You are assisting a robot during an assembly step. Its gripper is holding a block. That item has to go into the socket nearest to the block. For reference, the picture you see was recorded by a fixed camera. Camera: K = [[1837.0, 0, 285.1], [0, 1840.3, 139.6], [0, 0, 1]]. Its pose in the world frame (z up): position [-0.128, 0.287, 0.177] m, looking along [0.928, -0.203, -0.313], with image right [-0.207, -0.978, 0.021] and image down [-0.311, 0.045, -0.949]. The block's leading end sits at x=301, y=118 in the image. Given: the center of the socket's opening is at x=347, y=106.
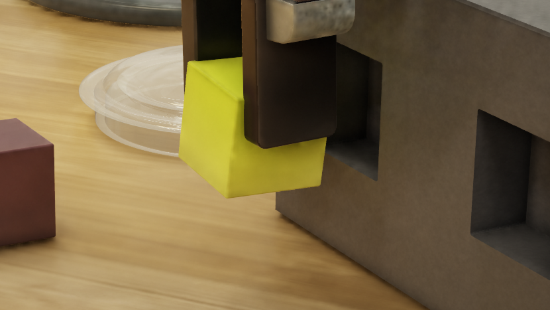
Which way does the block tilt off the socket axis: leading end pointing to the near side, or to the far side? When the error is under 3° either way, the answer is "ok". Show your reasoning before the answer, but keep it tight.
Leading end at x=301, y=118
20 mm back along its center line: x=229, y=126
If it were straight, that would be at x=229, y=129
The difference has a component of 0.9 px to the near side
At about 1.89 px/mm, that's 0.9 / 1.89 = 0.5 mm
Its back end leans asin(0.5 / 20) = 1° that way, so its leading end points to the far side
=> ok
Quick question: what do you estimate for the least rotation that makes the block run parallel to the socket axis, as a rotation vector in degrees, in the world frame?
[-2, -1, -1]
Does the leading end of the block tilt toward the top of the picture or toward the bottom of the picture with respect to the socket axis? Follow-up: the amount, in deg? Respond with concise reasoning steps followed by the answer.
Leading end at x=301, y=118
20 mm back along its center line: x=229, y=126
If it were straight, that would be at x=229, y=129
The difference has a component of 2.9 px toward the top of the picture
At about 4.16 px/mm, that's 2.9 / 4.16 = 0.7 mm
Its back end leans asin(0.7 / 20) = 2° that way, so its leading end points toward the bottom of the picture
=> 2° down
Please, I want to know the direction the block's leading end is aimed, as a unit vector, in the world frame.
[0.32, -0.95, -0.04]
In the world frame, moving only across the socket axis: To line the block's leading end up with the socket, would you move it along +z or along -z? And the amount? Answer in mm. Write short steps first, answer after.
Move toward the bottom of the picture ≈ -1.2 mm, along [-0.33, -0.11, -0.94]
Move to the far side ≈ 1.9 mm, along [0.89, 0.29, -0.35]
z: -1.2 × -0.94 + 1.9 × -0.35 = 0.5 mm
=> 0.5 mm +z
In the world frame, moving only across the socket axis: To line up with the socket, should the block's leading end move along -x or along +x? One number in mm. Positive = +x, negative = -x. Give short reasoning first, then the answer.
Move toward the bottom of the picture ≈ -1.2 mm, along [-0.33, -0.11, -0.94]
Move to the far side ≈ 1.9 mm, along [0.89, 0.29, -0.35]
x: -1.2 × -0.33 + 1.9 × 0.89 = 2.1 mm
=> 2.1
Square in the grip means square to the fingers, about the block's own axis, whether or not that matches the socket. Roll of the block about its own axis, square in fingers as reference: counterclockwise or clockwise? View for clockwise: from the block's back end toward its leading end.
clockwise
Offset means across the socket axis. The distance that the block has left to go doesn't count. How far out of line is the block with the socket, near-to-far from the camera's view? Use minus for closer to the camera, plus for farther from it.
-1.9 mm
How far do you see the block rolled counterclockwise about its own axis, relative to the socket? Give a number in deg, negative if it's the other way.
-6
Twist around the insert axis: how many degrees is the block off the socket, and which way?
6°, clockwise
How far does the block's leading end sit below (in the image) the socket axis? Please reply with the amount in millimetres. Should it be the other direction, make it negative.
1.2
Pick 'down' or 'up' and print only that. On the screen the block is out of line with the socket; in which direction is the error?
down
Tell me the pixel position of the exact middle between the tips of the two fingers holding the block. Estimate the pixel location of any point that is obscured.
x=262, y=118
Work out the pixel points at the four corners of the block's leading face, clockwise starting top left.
x=281, y=51, x=334, y=89, x=321, y=186, x=269, y=145
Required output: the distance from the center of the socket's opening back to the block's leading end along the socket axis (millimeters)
14.8
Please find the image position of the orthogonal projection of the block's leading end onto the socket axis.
x=296, y=114
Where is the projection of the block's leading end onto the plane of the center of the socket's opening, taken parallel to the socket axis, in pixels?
x=352, y=110
